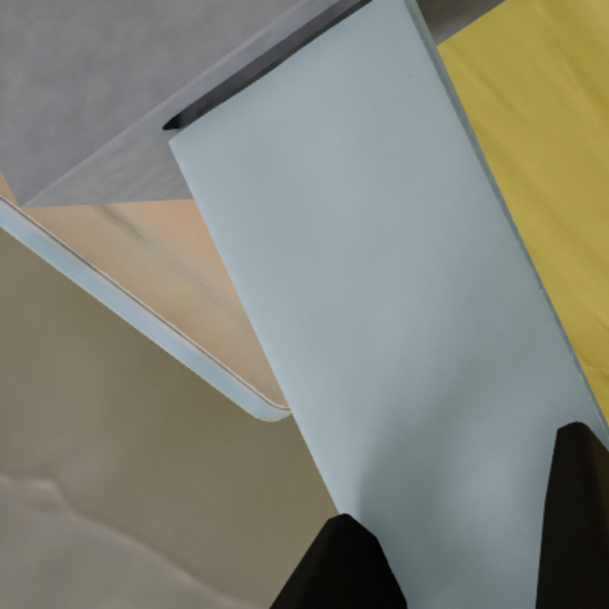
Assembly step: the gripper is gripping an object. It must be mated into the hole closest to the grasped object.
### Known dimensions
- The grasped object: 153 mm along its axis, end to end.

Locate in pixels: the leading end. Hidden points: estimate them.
(278, 65)
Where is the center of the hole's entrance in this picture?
(281, 47)
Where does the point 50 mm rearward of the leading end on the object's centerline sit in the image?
(430, 387)
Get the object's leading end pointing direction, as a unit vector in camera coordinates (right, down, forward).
[-0.43, -0.90, -0.04]
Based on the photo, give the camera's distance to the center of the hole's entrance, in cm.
14.3 cm
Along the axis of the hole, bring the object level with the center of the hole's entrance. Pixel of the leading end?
(275, 60)
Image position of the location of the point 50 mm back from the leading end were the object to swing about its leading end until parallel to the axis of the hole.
(439, 382)
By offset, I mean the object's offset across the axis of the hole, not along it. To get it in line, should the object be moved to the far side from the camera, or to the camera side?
To the camera side, 3.4 mm.
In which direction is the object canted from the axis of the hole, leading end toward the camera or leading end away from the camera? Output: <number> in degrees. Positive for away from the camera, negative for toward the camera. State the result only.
1
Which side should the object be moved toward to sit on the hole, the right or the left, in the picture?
right
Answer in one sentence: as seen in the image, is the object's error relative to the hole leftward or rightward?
Its error is leftward.
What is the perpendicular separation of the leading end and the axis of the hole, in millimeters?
3.7 mm
